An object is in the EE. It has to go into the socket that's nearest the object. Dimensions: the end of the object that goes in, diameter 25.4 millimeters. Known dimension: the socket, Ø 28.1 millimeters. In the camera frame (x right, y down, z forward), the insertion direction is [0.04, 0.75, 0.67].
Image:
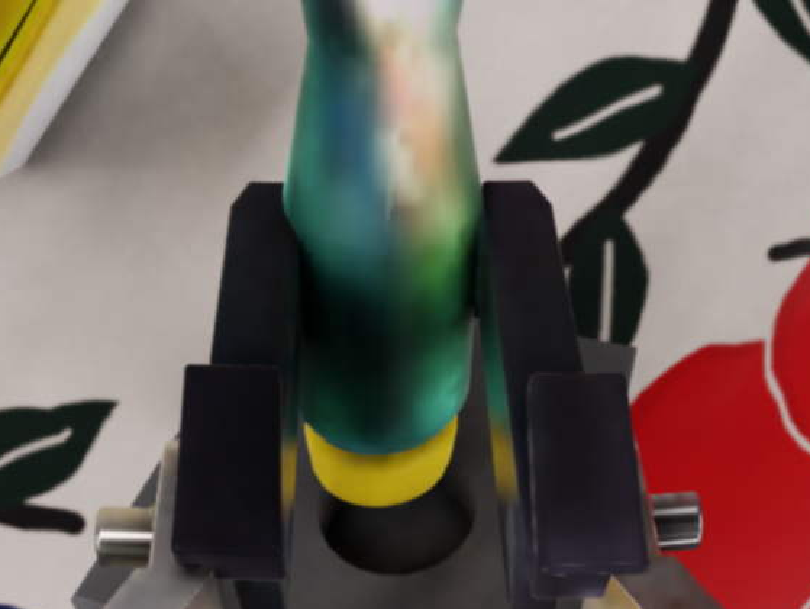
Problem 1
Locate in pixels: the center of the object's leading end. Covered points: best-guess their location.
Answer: x=381, y=463
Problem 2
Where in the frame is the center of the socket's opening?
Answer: x=397, y=503
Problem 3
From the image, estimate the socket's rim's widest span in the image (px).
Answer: 160 px
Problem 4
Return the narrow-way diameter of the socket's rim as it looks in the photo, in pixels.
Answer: 134 px
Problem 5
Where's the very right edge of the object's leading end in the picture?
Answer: x=449, y=458
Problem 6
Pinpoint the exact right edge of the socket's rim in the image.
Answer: x=478, y=495
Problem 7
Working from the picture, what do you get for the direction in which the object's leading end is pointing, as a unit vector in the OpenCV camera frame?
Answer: [0.03, 0.84, 0.54]
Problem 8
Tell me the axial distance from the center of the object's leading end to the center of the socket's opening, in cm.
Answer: 0.9 cm
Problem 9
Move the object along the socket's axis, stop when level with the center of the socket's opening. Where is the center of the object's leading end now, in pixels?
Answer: x=384, y=495
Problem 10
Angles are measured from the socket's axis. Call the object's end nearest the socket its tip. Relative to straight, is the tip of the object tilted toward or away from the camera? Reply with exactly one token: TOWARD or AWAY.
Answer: TOWARD
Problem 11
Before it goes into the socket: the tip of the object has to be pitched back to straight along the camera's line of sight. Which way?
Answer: Away from the lens
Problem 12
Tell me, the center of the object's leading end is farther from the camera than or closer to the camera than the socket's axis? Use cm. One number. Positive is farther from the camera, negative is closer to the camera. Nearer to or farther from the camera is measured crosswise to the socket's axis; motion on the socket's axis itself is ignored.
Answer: 0.2
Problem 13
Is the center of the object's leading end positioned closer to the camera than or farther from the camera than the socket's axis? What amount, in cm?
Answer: Farther, 0.2 cm
